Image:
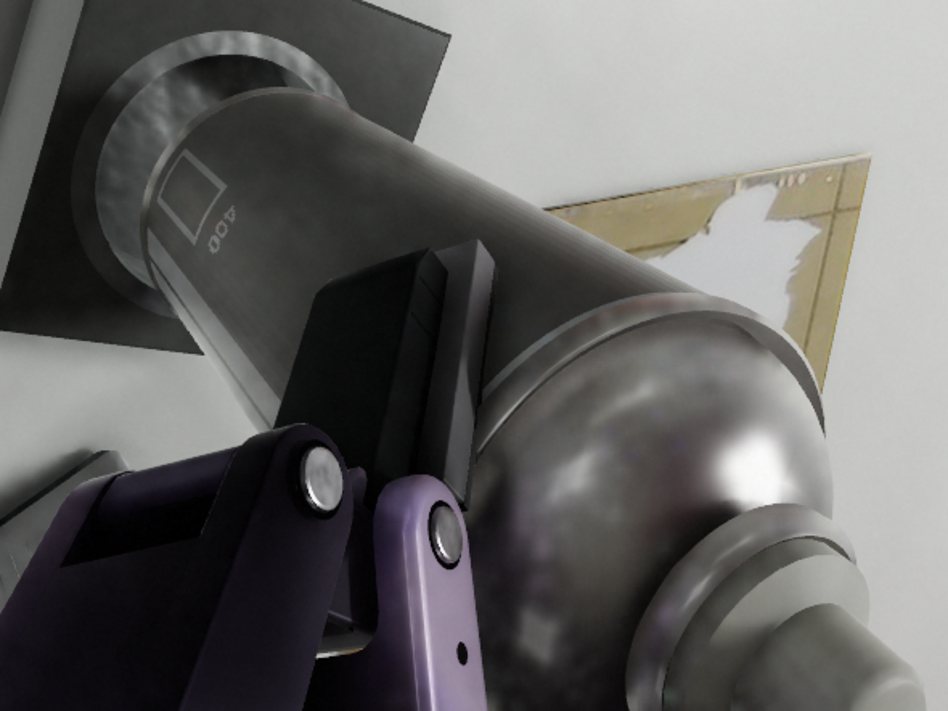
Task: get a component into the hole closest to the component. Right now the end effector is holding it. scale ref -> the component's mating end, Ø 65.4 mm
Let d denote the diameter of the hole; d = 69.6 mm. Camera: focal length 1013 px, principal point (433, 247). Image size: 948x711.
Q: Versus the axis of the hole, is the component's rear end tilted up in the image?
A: yes
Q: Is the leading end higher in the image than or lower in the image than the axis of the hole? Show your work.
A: Leading end at (275, 220), hole at (226, 182)
Gap along the axis ≈ 33.5 mm
Pushed straight in, it lands at (227, 179)
Its miss has a component of 2.9 px up in the image
Scale that way ≈ 3.49 px/mm
Offset = 2.9 / 3.49 = 0.8 mm
Answer: higher
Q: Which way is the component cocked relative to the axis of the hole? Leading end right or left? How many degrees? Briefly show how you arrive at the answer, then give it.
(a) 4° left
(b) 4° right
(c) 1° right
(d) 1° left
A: Leading end at (275, 220)
50 mm back along its center line: (356, 291)
If it were straight, that would be at (370, 299)
The difference has a component of 14.1 px left
At about 4.48 px/mm, that's 14.1 / 4.48 = 3.1 mm
Its rear end leans asin(3.1 / 50) = 4° that way, so its leading end points right
Answer: b
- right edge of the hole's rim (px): (342, 160)
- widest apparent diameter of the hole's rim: 258 px
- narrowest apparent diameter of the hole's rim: 233 px
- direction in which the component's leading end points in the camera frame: [-0.46, -0.31, 0.83]
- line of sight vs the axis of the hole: 27°
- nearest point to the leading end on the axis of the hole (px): (275, 223)
